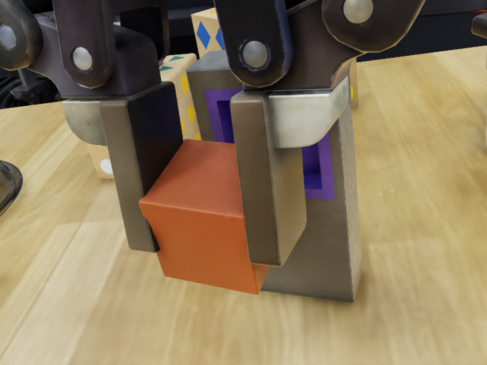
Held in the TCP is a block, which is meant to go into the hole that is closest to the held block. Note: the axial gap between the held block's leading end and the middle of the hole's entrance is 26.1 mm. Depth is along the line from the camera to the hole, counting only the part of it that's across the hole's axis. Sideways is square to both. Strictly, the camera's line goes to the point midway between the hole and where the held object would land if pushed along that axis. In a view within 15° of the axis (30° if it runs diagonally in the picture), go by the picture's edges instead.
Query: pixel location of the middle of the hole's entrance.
(269, 145)
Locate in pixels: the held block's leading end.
(237, 181)
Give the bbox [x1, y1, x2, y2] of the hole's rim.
[216, 98, 322, 189]
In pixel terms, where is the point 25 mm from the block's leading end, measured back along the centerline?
(199, 250)
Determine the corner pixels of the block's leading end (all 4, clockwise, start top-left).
(184, 137), (279, 147), (287, 223), (202, 210)
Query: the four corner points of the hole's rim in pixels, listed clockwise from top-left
(216, 100), (312, 98), (322, 189), (233, 185)
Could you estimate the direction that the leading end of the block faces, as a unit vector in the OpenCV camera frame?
[0.33, -0.63, 0.70]
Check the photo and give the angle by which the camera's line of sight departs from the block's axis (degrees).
45°
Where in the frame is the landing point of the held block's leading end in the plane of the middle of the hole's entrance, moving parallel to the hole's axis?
(268, 137)
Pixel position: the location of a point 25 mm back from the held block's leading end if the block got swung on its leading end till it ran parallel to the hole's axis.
(196, 238)
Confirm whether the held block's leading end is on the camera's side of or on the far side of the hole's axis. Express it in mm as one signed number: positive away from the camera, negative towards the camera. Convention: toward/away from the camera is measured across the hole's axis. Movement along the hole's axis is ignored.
-2.0
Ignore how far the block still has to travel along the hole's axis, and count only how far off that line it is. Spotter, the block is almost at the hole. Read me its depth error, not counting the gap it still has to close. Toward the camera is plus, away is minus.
+2.0 mm
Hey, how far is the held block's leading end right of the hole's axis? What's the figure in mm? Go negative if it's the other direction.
-1.7
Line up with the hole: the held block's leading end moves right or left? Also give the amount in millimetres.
Right, 1.7 mm
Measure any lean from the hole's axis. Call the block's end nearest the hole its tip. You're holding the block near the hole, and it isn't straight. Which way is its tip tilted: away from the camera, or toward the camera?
toward
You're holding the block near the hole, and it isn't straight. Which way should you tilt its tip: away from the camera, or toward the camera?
away
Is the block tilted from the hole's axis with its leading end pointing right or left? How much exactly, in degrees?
Left, 5°
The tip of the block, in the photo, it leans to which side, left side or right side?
left
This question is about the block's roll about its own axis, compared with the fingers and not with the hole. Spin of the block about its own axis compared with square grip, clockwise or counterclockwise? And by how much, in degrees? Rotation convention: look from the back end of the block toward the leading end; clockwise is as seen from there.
Clockwise, 5°
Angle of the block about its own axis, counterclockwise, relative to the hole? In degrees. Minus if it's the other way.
-5
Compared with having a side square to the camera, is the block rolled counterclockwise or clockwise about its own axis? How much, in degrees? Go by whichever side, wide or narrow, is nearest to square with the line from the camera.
Counterclockwise, 29°
